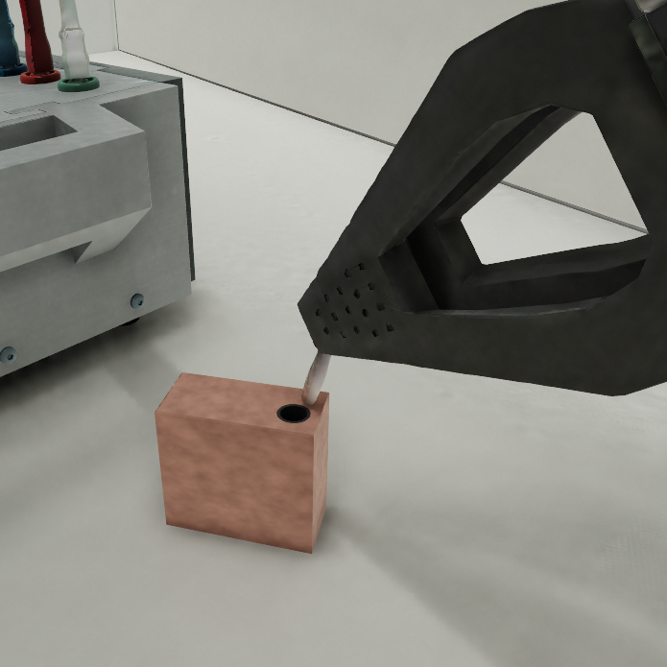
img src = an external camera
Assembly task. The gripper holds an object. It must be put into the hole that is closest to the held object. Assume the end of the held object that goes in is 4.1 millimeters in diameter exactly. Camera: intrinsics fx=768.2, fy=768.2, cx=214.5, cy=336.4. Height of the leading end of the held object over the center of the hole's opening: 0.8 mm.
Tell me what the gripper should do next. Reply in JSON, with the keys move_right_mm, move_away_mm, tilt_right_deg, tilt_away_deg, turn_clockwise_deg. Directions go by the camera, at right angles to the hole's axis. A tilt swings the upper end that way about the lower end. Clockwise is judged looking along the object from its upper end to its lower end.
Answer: {"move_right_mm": -3.1, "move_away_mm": -3.5, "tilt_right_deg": -14, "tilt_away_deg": 0, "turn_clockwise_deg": 0}
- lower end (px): (307, 402)
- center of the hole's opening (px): (293, 413)
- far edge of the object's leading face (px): (307, 397)
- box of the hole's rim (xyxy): [280, 405, 307, 421]
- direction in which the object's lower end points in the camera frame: [-0.19, 0.84, 0.50]
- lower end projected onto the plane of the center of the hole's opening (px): (307, 404)
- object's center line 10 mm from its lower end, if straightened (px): (307, 365)
